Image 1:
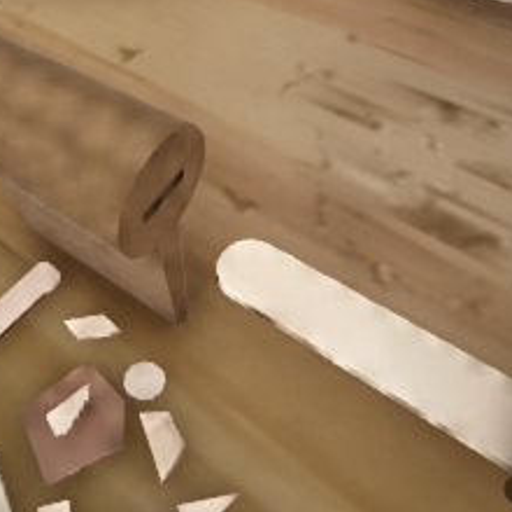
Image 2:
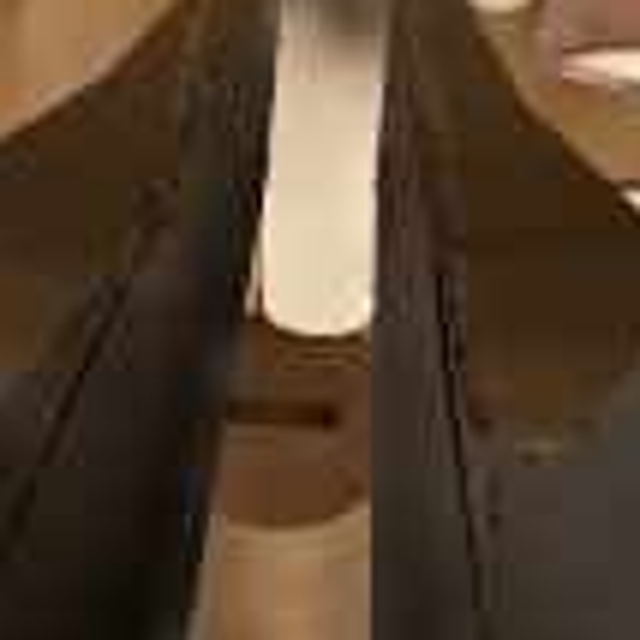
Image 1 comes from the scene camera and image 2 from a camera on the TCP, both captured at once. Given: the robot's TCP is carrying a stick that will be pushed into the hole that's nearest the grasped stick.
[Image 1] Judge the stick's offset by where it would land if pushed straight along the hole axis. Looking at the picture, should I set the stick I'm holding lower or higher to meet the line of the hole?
higher
